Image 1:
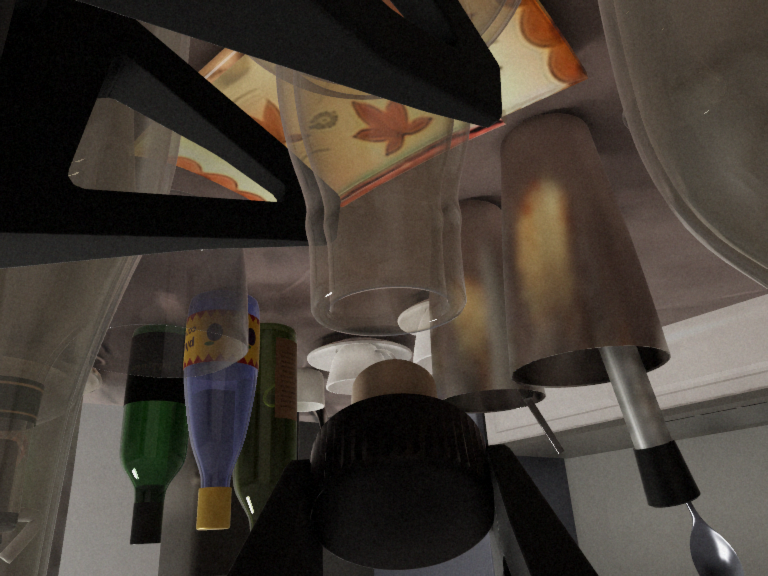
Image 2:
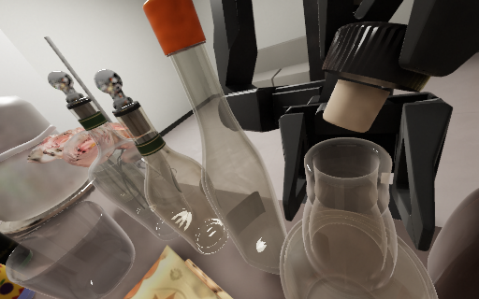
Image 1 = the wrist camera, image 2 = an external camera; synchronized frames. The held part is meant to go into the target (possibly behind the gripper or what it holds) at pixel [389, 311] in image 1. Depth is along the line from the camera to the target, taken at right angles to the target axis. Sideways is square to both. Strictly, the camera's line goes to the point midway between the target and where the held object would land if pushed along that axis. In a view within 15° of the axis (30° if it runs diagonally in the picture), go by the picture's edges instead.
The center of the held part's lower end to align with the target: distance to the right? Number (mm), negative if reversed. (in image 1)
0.1

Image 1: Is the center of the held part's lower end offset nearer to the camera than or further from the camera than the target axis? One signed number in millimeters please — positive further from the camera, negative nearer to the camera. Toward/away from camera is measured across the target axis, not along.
-0.1

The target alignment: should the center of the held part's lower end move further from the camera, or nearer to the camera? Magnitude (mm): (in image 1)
0.1 mm further

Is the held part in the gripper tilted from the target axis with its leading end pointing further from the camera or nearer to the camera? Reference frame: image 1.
Further

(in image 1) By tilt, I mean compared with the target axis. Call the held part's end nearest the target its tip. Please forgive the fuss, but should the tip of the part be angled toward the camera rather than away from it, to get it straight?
Yes
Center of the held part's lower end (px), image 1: (393, 387)
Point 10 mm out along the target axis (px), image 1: (392, 361)
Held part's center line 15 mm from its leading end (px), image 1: (398, 453)
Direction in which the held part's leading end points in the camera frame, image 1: [-0.04, -0.58, 0.82]
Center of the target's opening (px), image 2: (343, 157)
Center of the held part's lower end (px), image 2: (343, 124)
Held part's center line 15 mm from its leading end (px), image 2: (365, 80)
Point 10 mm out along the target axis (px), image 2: (343, 136)
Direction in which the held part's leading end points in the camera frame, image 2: [-0.23, 0.88, 0.42]
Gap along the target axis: 14.9 mm
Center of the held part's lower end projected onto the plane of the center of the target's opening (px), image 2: (343, 157)
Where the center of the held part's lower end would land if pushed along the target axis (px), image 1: (388, 311)

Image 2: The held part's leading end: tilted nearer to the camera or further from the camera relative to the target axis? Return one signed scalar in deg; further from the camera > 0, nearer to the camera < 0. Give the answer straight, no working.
-20
